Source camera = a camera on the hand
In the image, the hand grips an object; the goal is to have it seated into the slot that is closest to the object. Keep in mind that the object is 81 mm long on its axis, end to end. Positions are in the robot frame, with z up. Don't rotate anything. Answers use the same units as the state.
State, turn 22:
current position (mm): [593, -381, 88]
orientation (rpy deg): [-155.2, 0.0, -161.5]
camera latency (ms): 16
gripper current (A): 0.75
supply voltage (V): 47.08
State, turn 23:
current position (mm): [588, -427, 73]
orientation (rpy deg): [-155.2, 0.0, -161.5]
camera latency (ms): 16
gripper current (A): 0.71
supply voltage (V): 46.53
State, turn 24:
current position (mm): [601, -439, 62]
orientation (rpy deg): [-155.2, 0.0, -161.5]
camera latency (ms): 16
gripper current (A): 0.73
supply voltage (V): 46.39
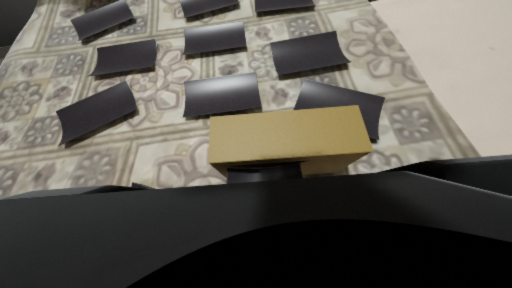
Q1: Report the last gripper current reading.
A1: 0.73 A

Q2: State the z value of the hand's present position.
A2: 62
